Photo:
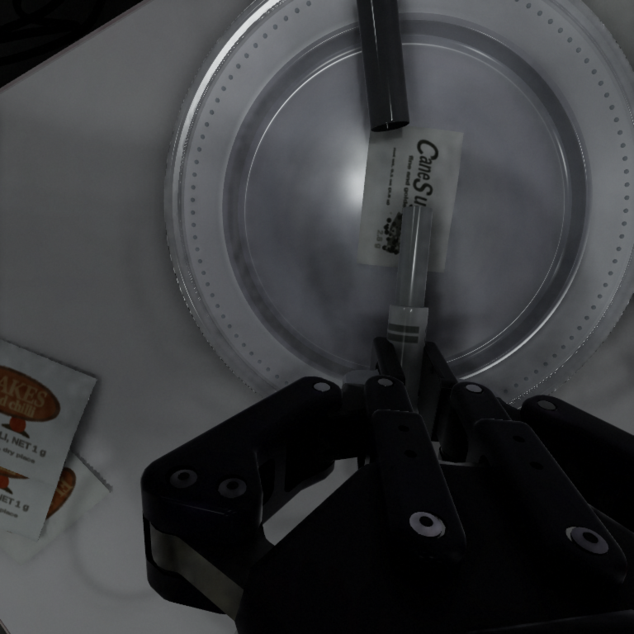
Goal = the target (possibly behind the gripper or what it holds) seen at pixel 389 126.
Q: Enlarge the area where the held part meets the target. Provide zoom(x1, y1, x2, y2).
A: zoom(250, 40, 570, 360)
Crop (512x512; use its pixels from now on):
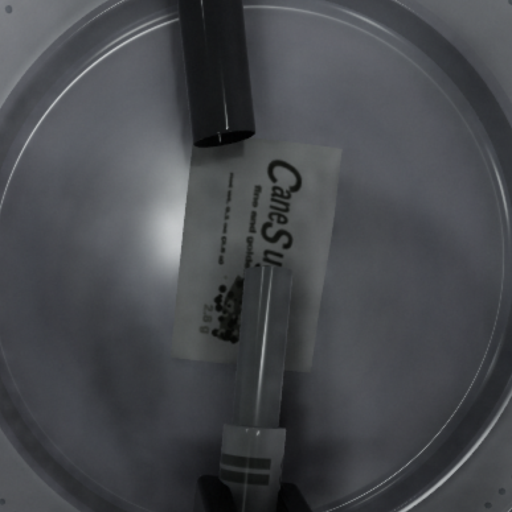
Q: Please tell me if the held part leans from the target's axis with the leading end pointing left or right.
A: Right
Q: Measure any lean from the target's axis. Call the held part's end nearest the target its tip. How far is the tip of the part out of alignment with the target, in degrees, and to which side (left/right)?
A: 11 degrees, right
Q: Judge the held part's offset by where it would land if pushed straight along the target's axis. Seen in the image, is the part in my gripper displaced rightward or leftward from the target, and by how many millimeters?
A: Rightward, 7.0 mm
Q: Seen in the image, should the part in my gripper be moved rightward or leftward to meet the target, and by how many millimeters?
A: Leftward, 7.0 mm
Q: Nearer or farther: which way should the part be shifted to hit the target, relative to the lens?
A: Farther
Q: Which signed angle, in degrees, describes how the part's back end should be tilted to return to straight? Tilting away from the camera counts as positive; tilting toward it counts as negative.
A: +9°
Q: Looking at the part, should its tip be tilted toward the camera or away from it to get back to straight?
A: toward
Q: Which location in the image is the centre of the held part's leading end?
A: (268, 270)
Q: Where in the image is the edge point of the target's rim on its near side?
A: (222, 133)
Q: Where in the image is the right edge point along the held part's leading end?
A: (293, 271)
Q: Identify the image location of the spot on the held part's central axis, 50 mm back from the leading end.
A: (248, 484)
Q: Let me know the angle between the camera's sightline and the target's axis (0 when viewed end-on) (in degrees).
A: 80°
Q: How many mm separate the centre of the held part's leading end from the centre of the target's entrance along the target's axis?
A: 30.9 mm
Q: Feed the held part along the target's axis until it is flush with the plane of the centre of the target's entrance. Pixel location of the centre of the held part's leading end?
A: (255, 128)
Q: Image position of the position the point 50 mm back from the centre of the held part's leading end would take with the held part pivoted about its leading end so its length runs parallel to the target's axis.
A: (288, 477)
